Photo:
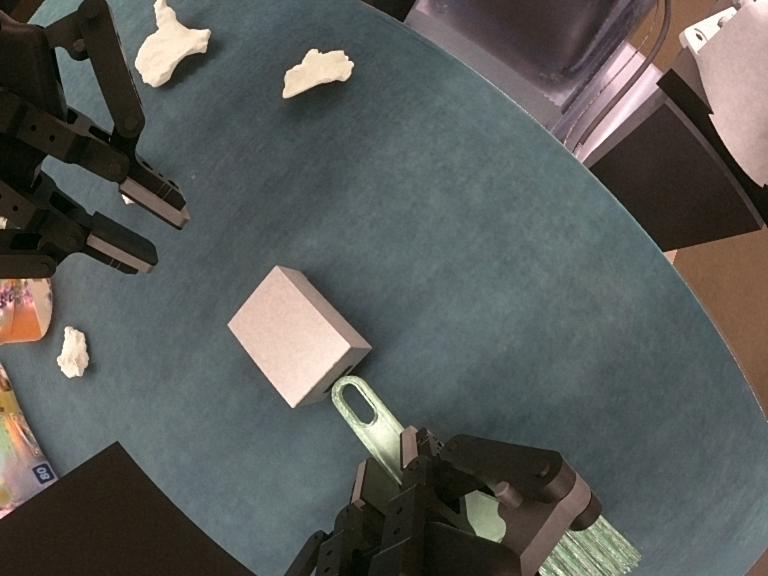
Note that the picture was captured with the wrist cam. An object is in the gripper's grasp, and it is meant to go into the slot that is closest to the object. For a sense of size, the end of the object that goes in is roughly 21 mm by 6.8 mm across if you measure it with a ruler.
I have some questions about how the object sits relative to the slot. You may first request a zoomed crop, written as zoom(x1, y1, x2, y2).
zoom(290, 330, 420, 460)
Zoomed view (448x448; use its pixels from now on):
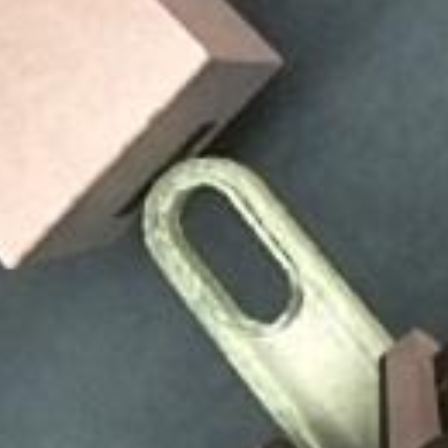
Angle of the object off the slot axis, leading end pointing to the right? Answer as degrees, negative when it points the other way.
6
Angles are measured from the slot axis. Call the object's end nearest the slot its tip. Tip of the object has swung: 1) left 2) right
2
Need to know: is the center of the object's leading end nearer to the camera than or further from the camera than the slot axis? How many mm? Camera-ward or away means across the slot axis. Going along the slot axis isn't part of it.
Unclear from this view: probably between 11 mm nearer and 0 mm. I'd look again from closer, or from another side.
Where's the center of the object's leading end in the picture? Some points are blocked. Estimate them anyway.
[170, 172]
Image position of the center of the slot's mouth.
[165, 170]
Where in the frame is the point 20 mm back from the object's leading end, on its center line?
[247, 271]
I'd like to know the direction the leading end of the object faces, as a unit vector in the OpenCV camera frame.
[-0.62, -0.71, 0.34]
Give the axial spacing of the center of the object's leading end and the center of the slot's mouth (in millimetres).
1
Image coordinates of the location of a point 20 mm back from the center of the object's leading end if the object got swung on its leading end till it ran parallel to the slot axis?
[257, 263]
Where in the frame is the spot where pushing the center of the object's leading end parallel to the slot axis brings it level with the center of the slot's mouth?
[165, 165]
